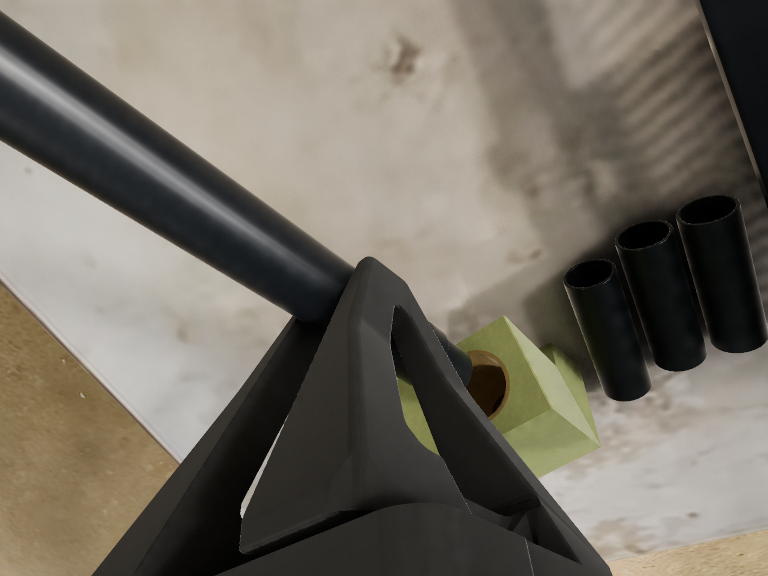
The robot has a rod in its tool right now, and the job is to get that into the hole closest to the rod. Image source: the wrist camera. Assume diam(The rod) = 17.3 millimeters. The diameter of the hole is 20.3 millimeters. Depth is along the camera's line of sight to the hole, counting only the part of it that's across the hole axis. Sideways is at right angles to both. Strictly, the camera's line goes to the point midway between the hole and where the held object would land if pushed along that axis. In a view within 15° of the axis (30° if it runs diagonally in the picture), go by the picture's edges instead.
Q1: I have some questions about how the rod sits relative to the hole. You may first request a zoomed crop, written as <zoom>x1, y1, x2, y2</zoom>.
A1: <zoom>260, 230, 570, 540</zoom>
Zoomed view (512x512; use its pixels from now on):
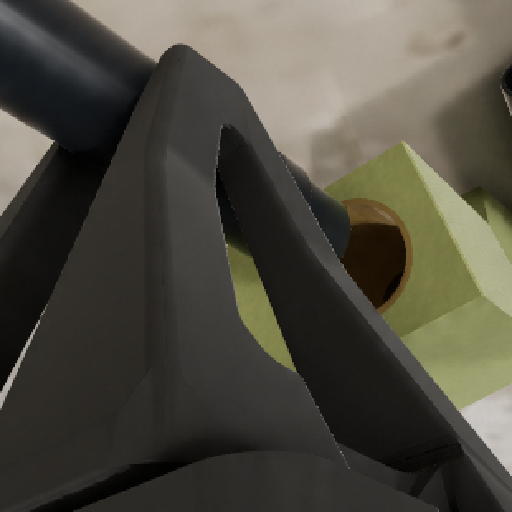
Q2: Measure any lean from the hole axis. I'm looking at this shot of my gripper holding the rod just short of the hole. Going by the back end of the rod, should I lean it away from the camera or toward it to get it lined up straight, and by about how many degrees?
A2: Toward the camera, 12°
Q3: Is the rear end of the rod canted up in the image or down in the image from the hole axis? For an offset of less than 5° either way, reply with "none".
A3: none
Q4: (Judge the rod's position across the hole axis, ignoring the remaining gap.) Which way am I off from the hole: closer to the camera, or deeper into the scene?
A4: Deeper into the scene.
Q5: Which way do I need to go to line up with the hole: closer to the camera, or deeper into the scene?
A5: Closer to the camera.
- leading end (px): (314, 238)
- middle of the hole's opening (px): (351, 259)
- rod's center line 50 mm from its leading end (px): (104, 99)
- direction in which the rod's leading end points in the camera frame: [0.66, 0.48, 0.57]
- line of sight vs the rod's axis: 45°
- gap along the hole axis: 7 mm
